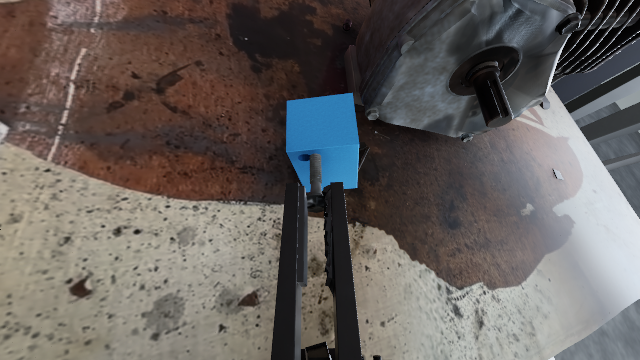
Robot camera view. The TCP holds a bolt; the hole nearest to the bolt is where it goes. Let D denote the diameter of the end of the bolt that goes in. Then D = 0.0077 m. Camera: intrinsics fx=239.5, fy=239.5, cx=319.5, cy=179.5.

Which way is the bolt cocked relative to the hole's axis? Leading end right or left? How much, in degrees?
Right, 1 degree
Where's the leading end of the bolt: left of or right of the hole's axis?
Right
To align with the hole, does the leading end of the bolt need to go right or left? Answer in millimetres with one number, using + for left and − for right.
7.1
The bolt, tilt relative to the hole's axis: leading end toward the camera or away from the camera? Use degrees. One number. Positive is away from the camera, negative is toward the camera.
4
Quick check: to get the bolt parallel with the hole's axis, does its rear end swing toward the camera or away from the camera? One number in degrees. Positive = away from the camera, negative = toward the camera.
4
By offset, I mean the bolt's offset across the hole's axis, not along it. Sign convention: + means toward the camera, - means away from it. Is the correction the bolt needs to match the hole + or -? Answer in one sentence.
The correction is -.
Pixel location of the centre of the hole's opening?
[304, 157]
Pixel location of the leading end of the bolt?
[315, 156]
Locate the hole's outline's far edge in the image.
[305, 161]
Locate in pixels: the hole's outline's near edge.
[304, 154]
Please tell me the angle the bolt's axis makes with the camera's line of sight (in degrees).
57 degrees
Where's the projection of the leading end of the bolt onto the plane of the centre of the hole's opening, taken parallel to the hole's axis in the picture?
[315, 154]
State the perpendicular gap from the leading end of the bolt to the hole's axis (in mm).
8.3 mm
